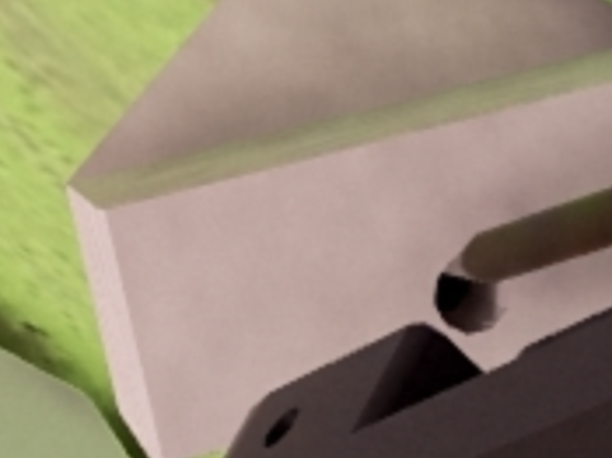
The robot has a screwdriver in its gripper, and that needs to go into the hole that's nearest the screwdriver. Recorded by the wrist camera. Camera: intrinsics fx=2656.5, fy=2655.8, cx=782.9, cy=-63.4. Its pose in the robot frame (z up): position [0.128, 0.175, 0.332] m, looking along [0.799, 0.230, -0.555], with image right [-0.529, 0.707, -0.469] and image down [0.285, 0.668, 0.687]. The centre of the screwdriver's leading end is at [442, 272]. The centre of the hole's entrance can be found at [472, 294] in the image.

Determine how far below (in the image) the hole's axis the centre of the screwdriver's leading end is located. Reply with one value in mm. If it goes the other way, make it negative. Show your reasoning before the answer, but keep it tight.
Leading end at [442, 272], hole at [472, 294]
Gap along the axis ≈ 6.0 mm
Pushed straight in, it lands at [431, 267]
Its miss has a component of 28.2 px toward the top of the picture
Scale that way ≈ 8.9 px/mm
Offset = 28.2 / 8.9 = 3.2 mm
Final answer: -3.2
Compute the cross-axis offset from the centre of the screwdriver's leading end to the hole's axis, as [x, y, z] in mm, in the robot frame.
[-0.3, 5.6, -0.7]
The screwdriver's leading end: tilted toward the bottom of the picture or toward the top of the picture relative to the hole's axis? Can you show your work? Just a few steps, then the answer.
Leading end at [442, 272]
30 mm back along its center line: [595, 222]
If it were straight, that would be at [505, 300]
The difference has a component of 72.9 px toward the top of the picture
At about 9.95 px/mm, that's 72.9 / 9.95 = 7.3 mm
Its tail end leans asin(7.3 / 30) = 14° that way, so its leading end points toward the bottom of the picture
Final answer: Down
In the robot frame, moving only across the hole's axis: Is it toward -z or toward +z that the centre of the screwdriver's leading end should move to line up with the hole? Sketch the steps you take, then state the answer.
Move to the right ≈ 4.7 mm, along [-0.23, 0.75, -0.62]
Move toward the bottom of the picture ≈ 3.2 mm, along [0.26, 0.66, 0.70]
z: 4.7 × -0.62 + 3.2 × 0.7 = -0.7 mm
Final answer: -z
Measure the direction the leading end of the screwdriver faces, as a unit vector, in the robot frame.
[0.99, -0.09, 0.06]
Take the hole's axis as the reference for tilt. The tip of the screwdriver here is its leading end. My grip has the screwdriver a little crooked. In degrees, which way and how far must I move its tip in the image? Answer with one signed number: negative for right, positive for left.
-19°
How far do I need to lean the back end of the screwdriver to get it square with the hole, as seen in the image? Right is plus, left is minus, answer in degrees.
-19°
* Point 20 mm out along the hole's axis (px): [513, 313]
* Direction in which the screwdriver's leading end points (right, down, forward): [-0.62, 0.26, 0.74]
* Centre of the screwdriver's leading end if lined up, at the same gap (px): [484, 299]
